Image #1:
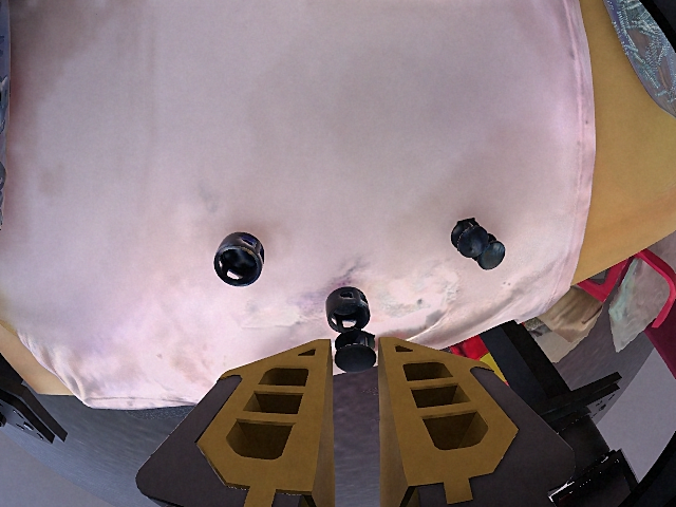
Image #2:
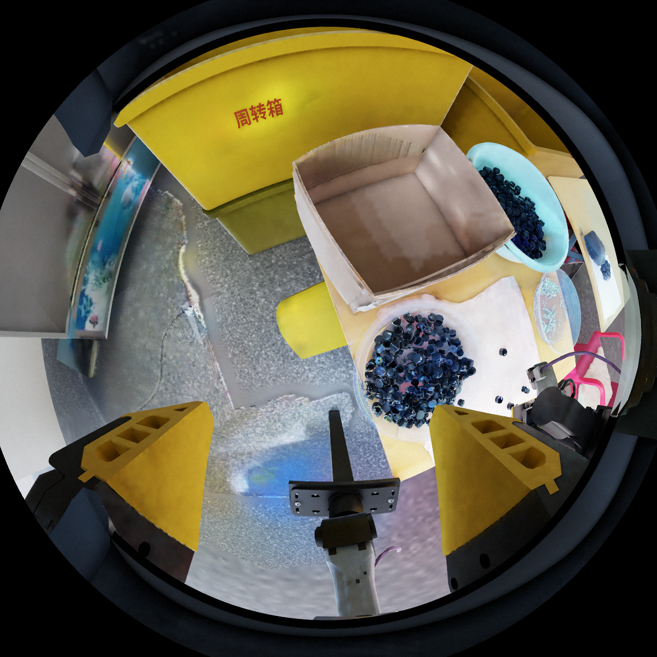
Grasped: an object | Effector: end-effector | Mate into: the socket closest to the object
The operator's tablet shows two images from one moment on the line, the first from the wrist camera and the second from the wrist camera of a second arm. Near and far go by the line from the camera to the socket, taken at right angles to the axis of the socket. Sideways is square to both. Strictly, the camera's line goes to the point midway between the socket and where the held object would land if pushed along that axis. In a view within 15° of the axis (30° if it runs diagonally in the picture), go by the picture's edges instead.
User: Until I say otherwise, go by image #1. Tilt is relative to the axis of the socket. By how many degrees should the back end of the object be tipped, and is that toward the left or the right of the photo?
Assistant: 8°, toward the right.
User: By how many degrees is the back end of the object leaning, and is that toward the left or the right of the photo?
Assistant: 8°, toward the left.
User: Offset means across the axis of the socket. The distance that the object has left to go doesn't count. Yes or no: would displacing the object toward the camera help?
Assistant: No
